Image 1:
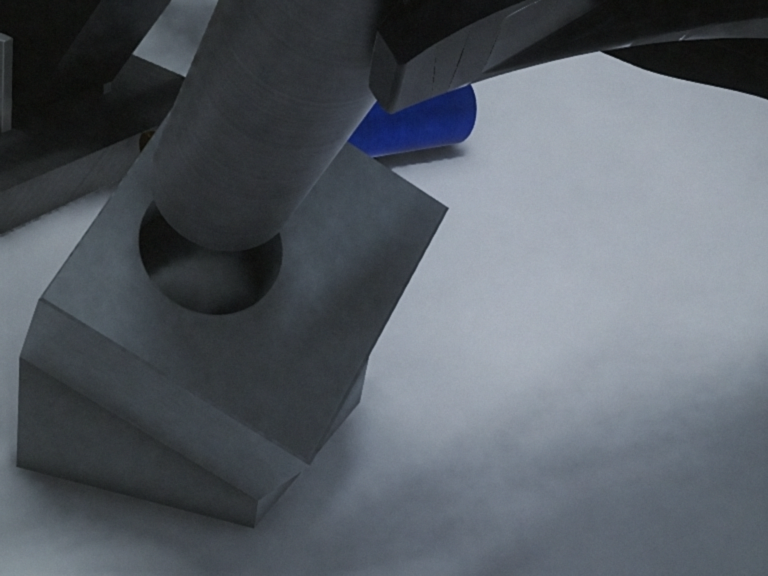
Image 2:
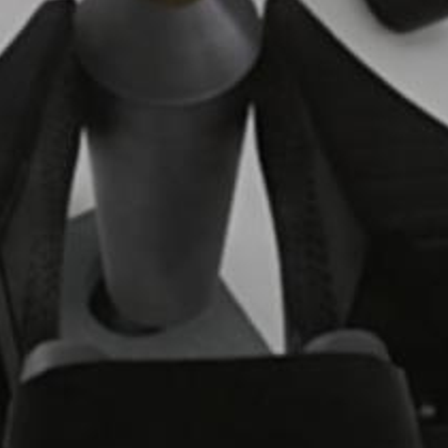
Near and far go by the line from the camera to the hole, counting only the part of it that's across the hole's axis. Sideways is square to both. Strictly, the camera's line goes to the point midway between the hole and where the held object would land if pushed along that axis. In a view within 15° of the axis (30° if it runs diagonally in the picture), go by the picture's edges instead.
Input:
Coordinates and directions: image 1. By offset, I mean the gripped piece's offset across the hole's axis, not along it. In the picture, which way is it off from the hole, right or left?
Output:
left
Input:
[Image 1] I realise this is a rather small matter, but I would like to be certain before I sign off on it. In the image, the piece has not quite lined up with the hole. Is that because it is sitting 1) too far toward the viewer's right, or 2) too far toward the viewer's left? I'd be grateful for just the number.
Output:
2
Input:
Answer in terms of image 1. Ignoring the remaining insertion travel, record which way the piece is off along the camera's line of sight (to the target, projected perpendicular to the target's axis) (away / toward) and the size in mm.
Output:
Away, 5.6 mm
